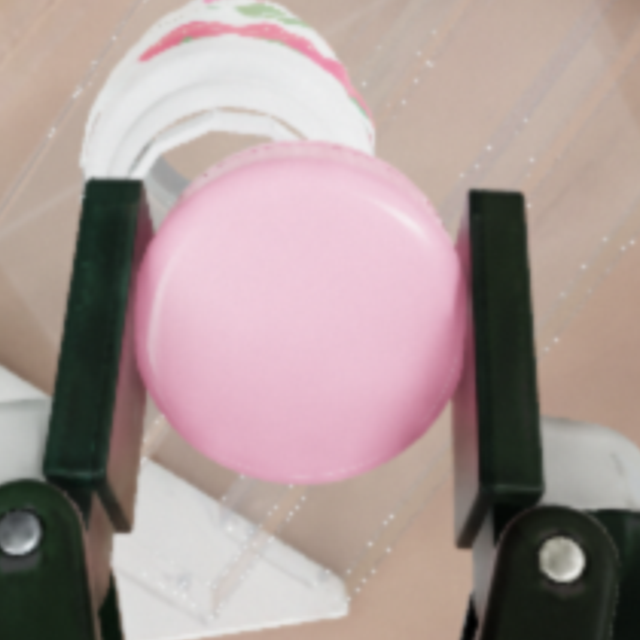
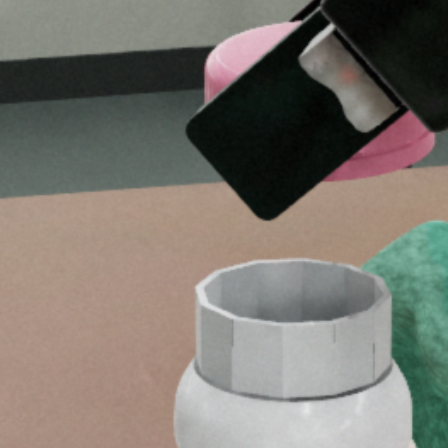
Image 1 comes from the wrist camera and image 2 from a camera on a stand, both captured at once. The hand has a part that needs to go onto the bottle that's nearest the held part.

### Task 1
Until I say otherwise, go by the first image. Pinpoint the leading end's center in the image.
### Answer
(302, 295)
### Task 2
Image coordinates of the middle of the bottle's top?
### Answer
(230, 236)
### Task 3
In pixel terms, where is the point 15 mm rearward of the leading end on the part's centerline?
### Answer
(299, 329)
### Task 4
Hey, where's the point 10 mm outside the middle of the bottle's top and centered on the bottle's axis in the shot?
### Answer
(230, 251)
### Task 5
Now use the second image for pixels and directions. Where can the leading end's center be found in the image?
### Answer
(320, 139)
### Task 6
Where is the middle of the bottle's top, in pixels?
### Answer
(292, 290)
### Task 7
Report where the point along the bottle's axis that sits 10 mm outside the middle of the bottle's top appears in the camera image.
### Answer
(292, 236)
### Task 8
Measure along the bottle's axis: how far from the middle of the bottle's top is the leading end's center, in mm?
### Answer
25.4 mm
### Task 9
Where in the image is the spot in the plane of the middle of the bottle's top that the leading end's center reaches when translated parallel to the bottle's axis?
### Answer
(319, 274)
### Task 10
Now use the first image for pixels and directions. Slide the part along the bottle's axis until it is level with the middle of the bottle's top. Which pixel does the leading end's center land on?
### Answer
(292, 252)
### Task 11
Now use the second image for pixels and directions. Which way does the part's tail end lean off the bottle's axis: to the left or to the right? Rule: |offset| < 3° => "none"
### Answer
none
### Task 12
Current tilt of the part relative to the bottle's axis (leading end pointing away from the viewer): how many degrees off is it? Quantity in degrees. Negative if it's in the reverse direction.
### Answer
+4
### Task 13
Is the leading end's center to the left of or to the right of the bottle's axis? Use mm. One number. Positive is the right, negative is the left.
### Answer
+4.7
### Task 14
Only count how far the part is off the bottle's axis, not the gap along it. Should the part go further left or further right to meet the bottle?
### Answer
left
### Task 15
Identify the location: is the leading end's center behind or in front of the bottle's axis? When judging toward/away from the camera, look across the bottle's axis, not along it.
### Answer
behind
